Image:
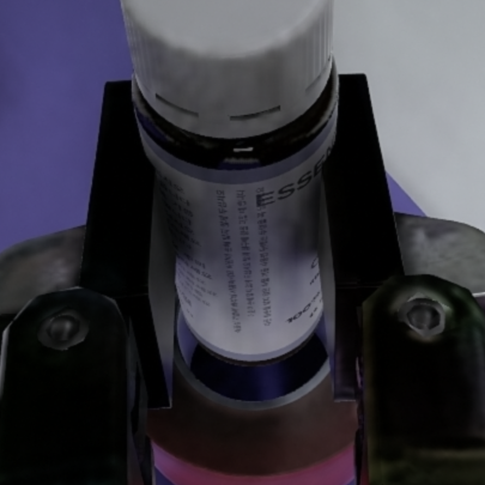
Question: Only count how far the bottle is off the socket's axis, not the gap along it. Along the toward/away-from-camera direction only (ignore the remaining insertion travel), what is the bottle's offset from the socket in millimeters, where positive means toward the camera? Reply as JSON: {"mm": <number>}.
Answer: {"mm": -2.9}

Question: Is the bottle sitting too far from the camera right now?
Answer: Yes

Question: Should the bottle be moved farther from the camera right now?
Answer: No
